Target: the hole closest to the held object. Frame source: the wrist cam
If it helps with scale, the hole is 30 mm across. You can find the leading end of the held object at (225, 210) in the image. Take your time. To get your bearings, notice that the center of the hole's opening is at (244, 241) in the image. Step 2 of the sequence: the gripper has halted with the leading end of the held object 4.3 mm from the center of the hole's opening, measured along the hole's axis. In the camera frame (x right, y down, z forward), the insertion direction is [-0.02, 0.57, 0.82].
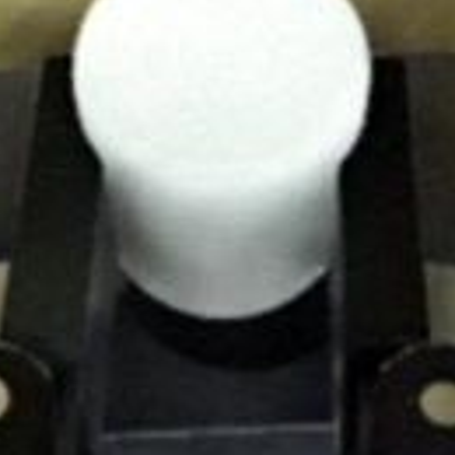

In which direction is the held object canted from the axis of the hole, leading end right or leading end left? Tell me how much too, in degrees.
Left, 0.4 degrees
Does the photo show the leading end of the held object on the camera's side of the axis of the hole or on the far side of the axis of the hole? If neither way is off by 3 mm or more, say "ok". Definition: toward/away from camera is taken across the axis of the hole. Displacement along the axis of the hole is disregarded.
ok
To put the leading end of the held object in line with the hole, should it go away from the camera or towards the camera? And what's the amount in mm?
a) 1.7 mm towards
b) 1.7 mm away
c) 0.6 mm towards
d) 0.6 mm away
a
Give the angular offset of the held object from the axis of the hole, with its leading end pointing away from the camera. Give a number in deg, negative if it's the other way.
0.1
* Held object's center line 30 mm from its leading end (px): (221, 63)
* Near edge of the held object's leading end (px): (228, 323)
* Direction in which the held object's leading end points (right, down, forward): [-0.02, 0.57, 0.82]
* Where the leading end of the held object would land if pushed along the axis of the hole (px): (226, 227)
